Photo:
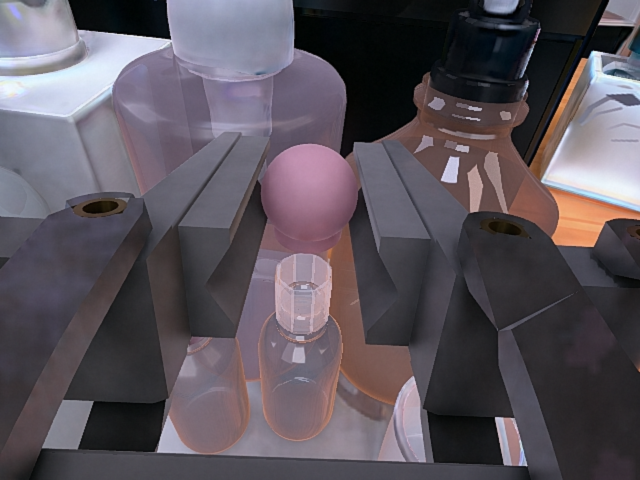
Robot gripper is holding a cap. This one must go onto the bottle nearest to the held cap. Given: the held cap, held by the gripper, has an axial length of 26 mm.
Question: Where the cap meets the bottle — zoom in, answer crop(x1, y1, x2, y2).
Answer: crop(210, 100, 470, 360)
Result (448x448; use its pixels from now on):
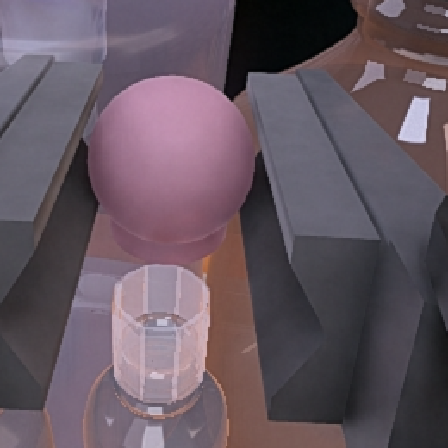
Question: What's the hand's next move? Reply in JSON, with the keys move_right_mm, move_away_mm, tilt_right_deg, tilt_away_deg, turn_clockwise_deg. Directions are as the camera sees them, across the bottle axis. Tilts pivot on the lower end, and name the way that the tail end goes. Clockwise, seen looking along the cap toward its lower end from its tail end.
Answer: {"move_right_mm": -0.4, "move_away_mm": -0.1, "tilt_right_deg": 0, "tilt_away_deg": 0, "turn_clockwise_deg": 0}
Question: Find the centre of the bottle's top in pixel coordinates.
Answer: x=162, y=295
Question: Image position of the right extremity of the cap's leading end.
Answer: x=226, y=228
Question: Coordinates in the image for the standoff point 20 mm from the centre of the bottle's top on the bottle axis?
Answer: x=166, y=211
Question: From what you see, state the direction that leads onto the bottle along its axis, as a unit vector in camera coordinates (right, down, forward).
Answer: [-0.06, 0.74, 0.67]
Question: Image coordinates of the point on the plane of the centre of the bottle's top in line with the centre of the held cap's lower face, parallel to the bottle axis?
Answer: x=164, y=295
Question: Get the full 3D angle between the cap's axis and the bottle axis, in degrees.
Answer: 0°
